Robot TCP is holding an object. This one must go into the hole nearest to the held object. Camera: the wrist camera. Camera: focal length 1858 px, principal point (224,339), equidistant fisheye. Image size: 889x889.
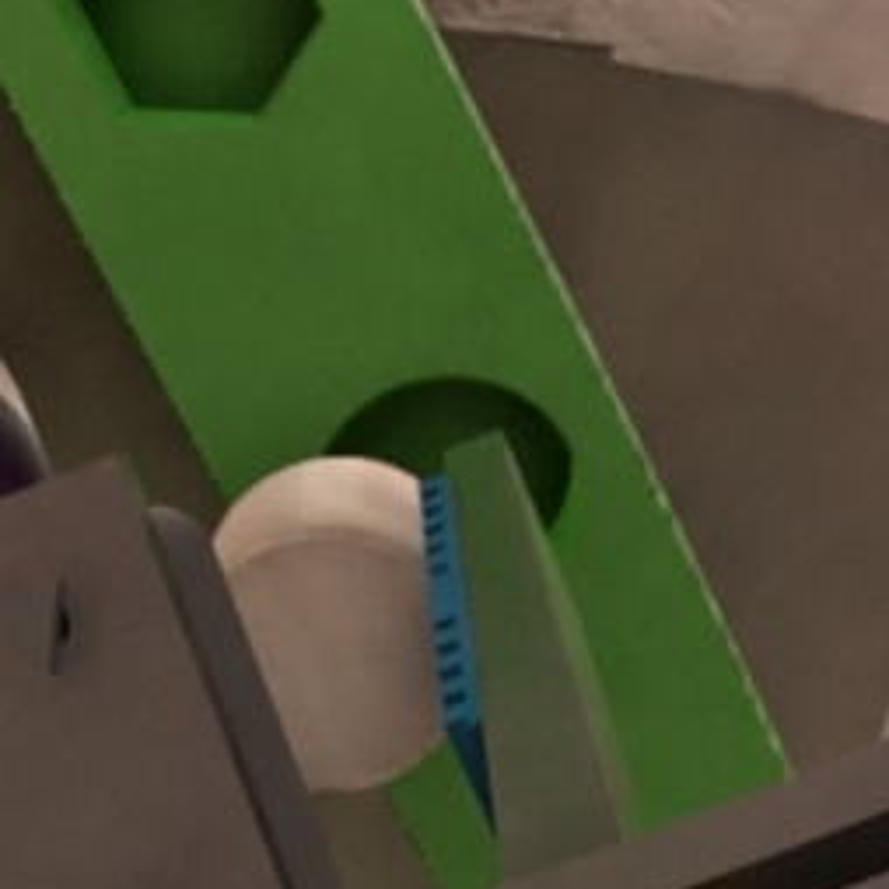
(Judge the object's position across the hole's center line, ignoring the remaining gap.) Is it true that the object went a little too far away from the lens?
Yes
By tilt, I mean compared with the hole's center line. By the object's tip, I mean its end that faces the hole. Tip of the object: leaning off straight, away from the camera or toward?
Away
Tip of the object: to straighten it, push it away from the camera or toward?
Toward
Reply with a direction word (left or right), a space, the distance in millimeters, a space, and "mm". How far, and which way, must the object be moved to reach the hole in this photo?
right 11.1 mm
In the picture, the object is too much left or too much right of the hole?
Too much left
